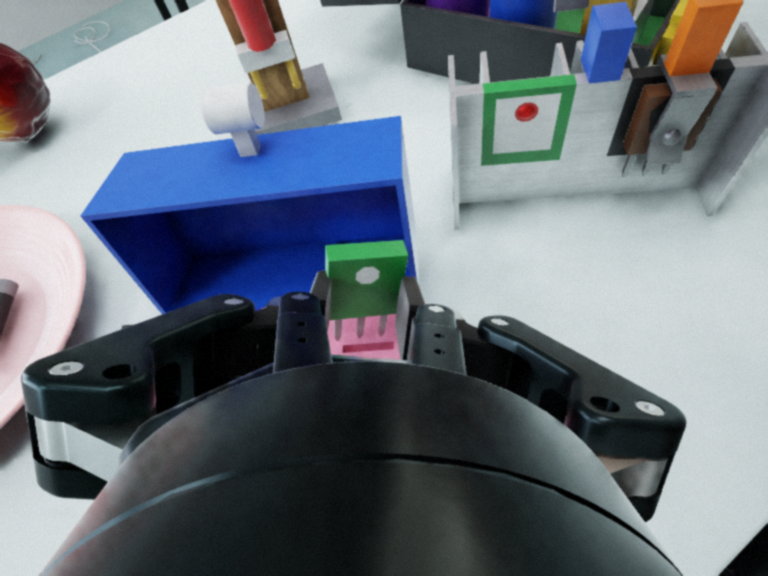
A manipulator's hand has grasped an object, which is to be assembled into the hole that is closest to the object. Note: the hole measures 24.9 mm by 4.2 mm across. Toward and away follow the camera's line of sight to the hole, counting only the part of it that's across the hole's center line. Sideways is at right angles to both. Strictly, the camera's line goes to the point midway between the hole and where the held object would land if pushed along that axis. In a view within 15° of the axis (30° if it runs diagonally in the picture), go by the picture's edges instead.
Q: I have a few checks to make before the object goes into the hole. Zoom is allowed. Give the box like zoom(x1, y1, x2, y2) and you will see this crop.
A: zoom(260, 220, 430, 390)
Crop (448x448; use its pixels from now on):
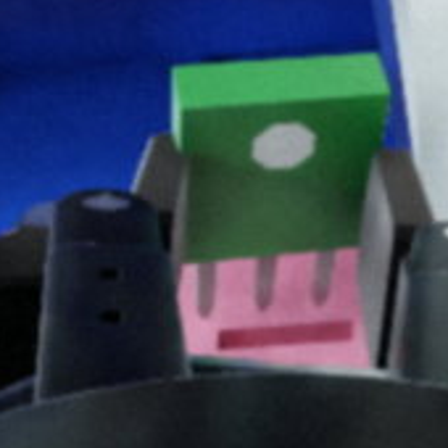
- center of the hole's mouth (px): (284, 335)
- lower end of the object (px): (261, 310)
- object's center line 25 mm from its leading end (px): (270, 215)
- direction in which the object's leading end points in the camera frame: [-0.09, 0.68, 0.72]
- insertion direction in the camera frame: [0.15, 0.52, 0.84]
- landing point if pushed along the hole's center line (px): (273, 336)

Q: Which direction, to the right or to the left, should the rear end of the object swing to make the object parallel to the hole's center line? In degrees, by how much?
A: 17° left

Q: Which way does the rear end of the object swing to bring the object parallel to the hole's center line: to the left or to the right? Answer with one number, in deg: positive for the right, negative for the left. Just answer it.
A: -17

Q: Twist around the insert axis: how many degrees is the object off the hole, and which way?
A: 11°, counterclockwise

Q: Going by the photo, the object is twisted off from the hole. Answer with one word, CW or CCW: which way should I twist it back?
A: CW

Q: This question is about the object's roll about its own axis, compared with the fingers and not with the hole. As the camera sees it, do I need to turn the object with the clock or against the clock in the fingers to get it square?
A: with

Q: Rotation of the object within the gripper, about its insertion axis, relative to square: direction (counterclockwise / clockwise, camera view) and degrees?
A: counterclockwise, 13°

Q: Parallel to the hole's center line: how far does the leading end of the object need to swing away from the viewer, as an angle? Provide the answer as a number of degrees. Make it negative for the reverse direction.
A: 5

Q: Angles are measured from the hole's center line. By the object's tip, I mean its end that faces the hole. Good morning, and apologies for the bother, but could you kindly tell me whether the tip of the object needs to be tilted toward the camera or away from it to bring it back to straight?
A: Away
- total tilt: 18°
